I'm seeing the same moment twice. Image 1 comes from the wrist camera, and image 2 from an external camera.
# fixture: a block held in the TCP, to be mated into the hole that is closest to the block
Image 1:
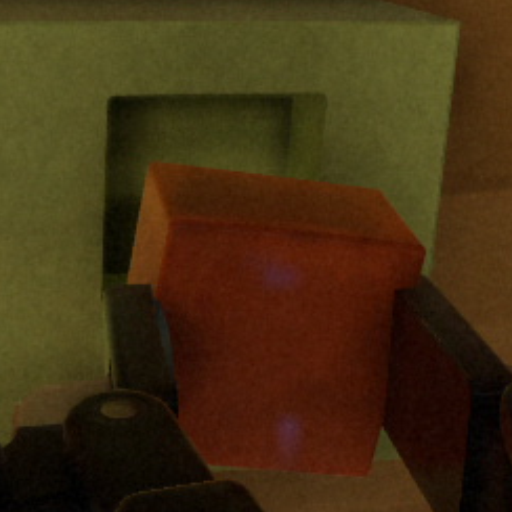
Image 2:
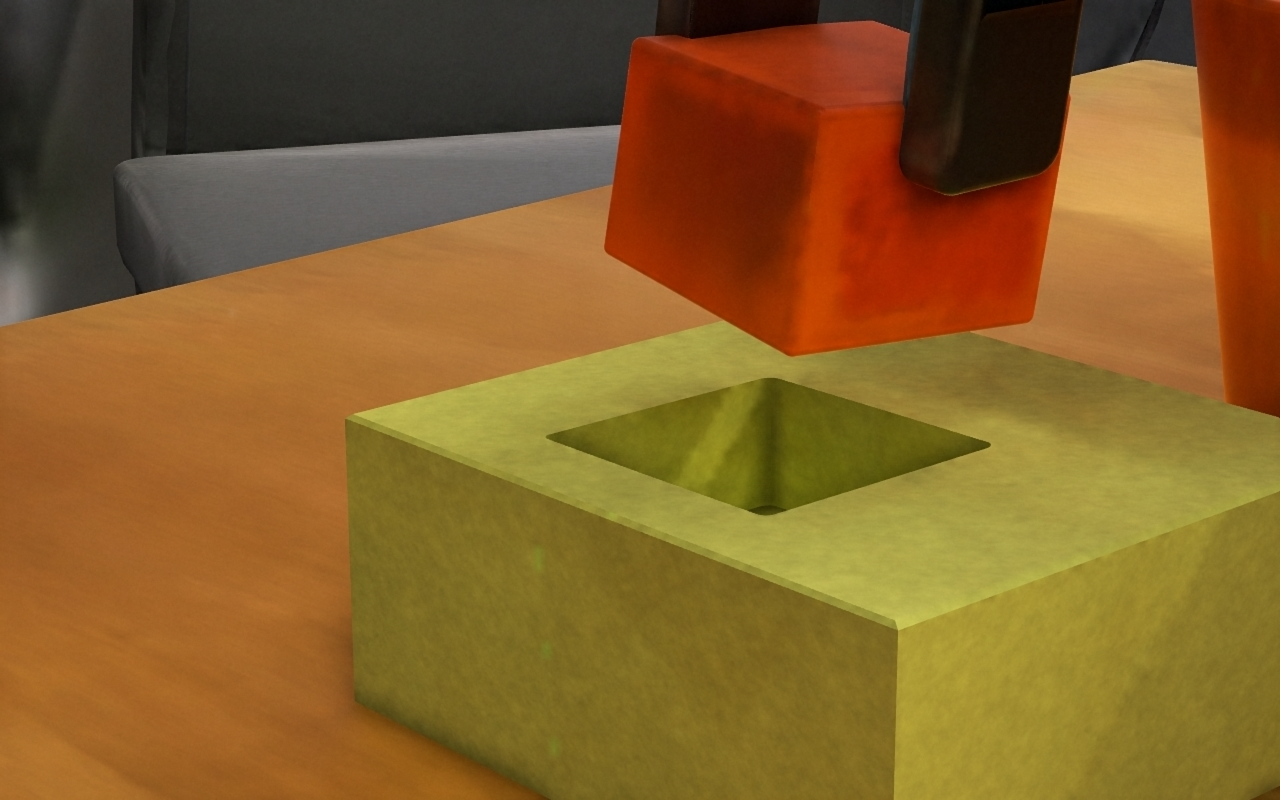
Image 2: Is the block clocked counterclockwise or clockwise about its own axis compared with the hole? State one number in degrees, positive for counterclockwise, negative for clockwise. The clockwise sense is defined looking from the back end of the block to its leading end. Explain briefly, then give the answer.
Across its leading end, its midline runs from (690, 305) to (933, 273)
Matched to the hole, that would run from (702, 311) to (921, 267)
So it's rolled about 7° clockwise
Answer: -7
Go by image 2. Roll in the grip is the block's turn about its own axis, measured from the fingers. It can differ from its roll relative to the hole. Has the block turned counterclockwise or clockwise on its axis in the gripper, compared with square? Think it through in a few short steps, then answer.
Across its leading end, its midline runs from (690, 305) to (933, 273)
Square in the fingers, that would run from (707, 314) to (915, 265)
So it's rolled about 10° clockwise
Answer: Clockwise
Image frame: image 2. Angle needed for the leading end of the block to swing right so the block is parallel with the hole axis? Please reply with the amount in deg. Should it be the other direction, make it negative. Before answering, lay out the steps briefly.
Leading end at (815, 289)
20 mm back along its center line: (837, 126)
If it were straight, that would be at (818, 122)
The difference has a component of 19.4 px right
At about 8.66 px/mm, that's 19.4 / 8.66 = 2.2 mm
Its back end leans asin(2.2 / 20) = 6° that way, so its leading end points left
Answer: +6
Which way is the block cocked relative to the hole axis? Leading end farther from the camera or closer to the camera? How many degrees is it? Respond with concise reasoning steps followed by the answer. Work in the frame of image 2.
If it were straight, the block would be seen about 75° from end-on
It's seen about 71° from end-on
Its back end leans 75 - 71 = 4° closer to the camera, so its leading end points farther from the camera
Answer: Farther, 4°
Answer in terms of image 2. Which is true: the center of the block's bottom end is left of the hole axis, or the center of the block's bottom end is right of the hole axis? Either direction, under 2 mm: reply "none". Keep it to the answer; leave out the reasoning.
Right
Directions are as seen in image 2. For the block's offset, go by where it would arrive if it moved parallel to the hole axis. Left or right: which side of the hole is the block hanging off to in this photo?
right
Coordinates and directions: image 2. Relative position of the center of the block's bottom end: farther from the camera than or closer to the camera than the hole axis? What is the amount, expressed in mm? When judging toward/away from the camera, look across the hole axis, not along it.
Farther, 6.8 mm
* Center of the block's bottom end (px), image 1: (243, 280)
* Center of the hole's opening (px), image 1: (212, 201)
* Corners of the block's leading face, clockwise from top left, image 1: (146, 157), (381, 188), (332, 393), (111, 368)
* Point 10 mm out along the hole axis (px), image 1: (228, 218)
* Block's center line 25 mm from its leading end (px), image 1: (272, 346)
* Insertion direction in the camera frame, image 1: [-0.16, -0.31, 0.94]
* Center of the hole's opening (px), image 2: (767, 440)
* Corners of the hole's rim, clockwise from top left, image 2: (541, 436), (769, 374), (996, 445), (765, 518)
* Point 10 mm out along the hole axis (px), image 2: (768, 359)
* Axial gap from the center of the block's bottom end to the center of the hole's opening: 16.7 mm
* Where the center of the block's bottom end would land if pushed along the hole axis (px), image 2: (813, 423)
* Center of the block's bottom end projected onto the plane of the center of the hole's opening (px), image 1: (216, 248)
